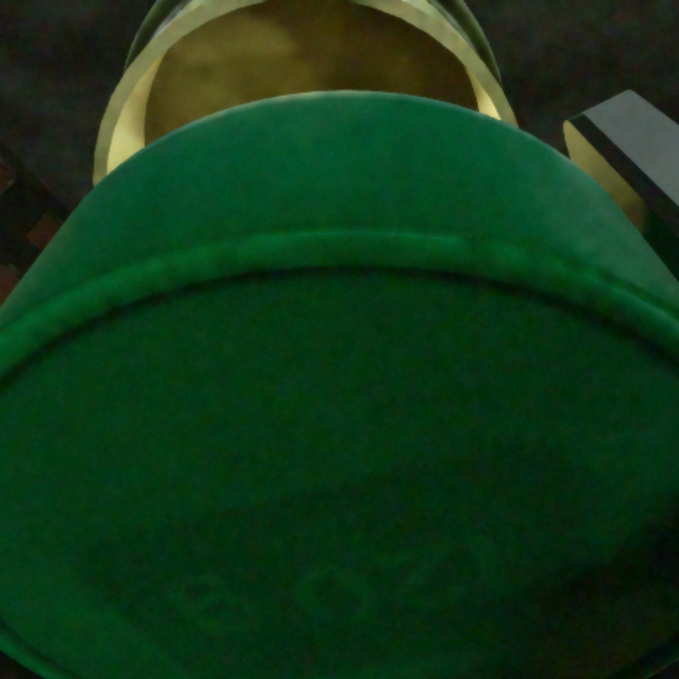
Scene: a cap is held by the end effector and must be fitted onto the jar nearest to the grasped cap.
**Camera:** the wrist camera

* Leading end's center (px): [347, 410]
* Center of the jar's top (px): [314, 228]
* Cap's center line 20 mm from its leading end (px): [349, 572]
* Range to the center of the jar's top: 8.5 cm
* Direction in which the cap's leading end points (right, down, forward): [0.00, -0.61, 0.79]
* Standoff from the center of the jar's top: 29.9 mm
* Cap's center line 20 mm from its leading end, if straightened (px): [356, 577]
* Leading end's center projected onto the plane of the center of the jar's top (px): [340, 269]

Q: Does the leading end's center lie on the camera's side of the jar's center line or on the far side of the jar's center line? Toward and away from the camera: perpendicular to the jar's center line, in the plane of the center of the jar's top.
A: Far side

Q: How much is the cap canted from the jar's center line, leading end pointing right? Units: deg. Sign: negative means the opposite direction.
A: 2

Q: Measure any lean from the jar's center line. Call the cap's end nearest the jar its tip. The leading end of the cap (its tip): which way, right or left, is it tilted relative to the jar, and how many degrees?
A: Right, 2°

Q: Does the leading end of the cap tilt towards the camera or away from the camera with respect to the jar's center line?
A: Away

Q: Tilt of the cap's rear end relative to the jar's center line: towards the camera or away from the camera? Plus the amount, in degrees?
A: Towards, 2°
